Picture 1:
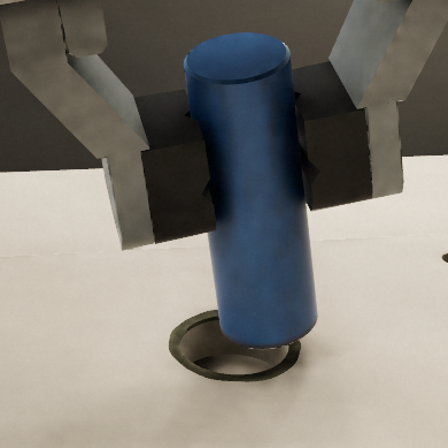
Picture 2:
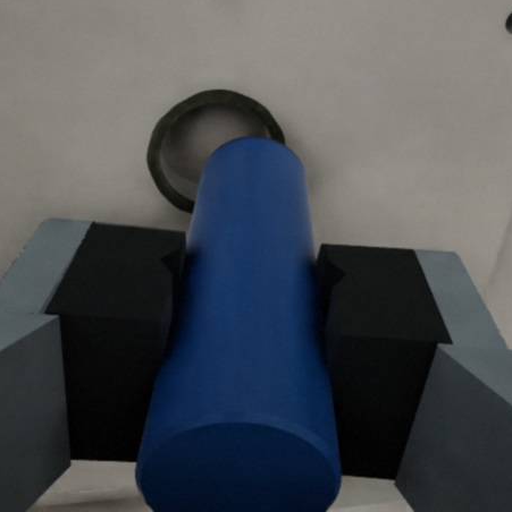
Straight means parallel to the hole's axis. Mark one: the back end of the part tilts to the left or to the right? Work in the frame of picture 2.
left
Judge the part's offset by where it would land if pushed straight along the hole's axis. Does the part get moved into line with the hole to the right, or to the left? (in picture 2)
left
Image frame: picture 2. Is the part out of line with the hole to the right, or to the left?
right
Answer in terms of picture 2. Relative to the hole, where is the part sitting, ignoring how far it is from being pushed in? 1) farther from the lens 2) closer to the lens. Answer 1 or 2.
1
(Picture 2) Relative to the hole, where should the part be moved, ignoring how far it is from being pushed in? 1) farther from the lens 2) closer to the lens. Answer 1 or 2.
2
